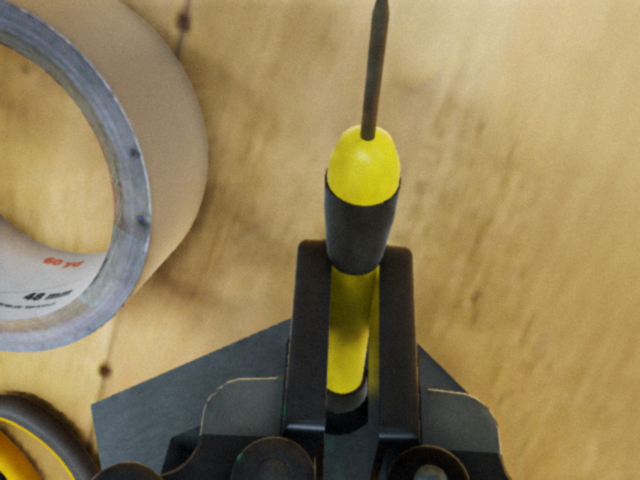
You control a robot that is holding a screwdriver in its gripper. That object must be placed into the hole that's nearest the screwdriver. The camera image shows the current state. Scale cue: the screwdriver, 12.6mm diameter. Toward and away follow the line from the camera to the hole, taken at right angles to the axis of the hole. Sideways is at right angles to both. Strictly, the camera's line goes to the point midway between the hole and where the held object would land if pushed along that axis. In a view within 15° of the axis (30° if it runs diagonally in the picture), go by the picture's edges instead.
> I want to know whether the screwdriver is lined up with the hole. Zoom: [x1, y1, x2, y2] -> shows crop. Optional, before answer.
[240, 260, 460, 480]
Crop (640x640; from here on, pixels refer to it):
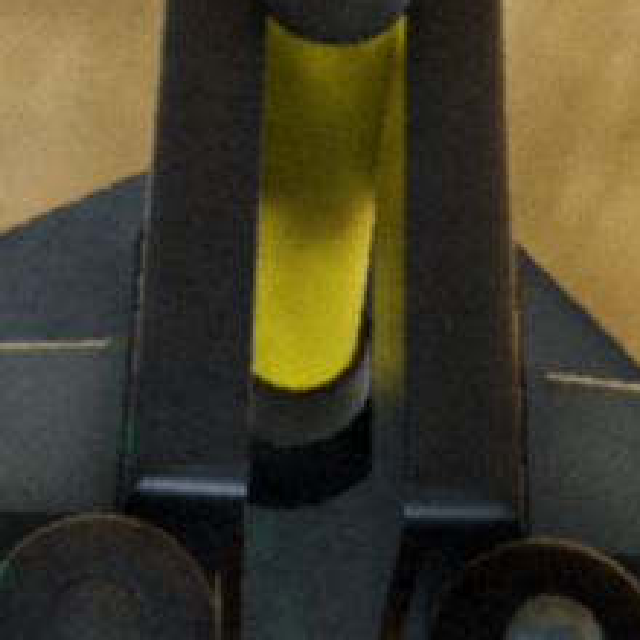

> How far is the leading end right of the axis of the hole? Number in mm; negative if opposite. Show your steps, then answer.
Leading end at (290, 382), hole at (291, 398)
Gap along the axis ≈ 3.0 mm
Pushed straight in, it lands at (297, 397)
Its miss has a component of 5.9 px right
Scale that way ≈ 12.25 px/mm
Offset = 5.9 / 12.25 = 0.5 mm
So: 0.5

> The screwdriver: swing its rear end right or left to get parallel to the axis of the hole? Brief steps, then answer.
Leading end at (290, 382)
30 mm back along its center line: (310, 193)
If it were straight, that would be at (206, 205)
The difference has a component of 99.1 px right
At about 14.33 px/mm, that's 99.1 / 14.33 = 6.9 mm
Its rear end leans asin(6.9 / 30) = 13° that way, so its leading end points left
So: Left
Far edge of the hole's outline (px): (247, 307)
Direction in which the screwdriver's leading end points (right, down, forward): [-0.03, 0.60, 0.80]
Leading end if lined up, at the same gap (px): (284, 384)
